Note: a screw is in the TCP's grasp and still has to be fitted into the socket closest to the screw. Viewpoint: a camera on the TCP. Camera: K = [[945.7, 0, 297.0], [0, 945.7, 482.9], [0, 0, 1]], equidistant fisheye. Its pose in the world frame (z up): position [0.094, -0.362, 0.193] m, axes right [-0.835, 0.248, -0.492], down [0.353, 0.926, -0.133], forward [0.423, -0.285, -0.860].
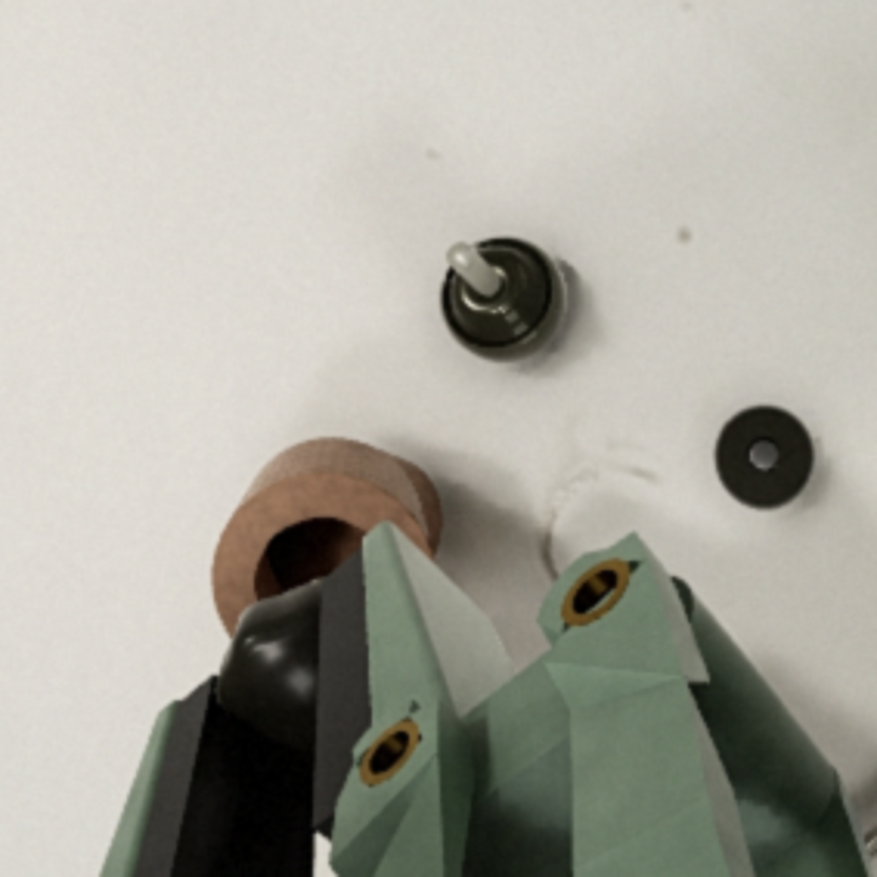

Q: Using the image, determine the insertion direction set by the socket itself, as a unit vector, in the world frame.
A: [0.28, -0.44, -0.85]
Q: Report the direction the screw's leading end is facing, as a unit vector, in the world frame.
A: [0.22, -0.56, -0.80]
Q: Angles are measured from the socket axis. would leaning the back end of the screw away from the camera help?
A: no
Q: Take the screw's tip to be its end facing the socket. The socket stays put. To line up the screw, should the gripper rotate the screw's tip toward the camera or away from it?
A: Rotate the tip 8° away from the camera.
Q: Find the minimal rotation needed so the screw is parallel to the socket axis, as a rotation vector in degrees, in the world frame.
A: [7, -2, 3]
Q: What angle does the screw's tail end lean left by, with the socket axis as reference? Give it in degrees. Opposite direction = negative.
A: -1
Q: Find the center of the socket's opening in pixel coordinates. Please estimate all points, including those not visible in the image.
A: [323, 584]
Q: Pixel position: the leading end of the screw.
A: [323, 592]
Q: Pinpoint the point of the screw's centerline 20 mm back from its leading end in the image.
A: [318, 653]
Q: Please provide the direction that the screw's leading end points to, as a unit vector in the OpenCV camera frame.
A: [0.07, -0.34, 0.94]
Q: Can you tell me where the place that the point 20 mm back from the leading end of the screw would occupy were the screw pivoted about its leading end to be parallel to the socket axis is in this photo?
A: [317, 635]
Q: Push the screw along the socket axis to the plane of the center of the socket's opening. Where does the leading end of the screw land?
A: [324, 585]
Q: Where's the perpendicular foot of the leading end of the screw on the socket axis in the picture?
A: [322, 592]
